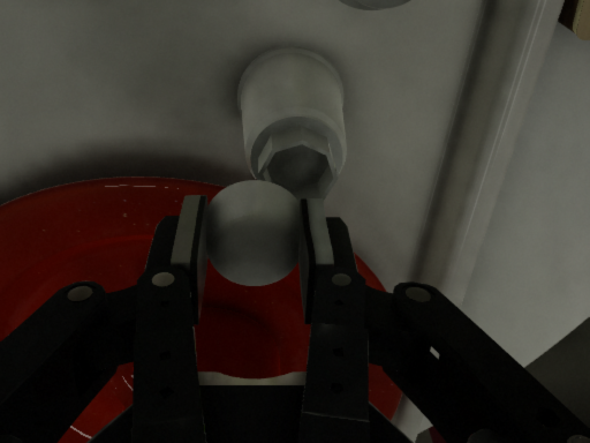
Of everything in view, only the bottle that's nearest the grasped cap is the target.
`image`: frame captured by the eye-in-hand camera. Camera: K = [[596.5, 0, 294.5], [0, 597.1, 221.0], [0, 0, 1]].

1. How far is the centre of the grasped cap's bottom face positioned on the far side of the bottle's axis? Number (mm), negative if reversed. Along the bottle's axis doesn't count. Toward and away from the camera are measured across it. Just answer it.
+8.8
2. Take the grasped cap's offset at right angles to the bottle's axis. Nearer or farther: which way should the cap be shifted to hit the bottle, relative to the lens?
Nearer
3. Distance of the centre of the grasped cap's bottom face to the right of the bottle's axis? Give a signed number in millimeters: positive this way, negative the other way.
-14.8
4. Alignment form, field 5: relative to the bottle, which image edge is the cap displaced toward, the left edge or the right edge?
Left edge
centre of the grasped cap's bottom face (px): x=254, y=224
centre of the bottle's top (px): x=298, y=176
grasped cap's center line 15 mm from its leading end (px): x=254, y=251
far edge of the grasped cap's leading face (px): x=257, y=264
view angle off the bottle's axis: 30.1°
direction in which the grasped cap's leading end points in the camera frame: [-0.05, -0.54, 0.84]
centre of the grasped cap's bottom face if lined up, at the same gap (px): x=300, y=199
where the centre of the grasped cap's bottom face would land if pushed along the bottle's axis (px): x=255, y=200
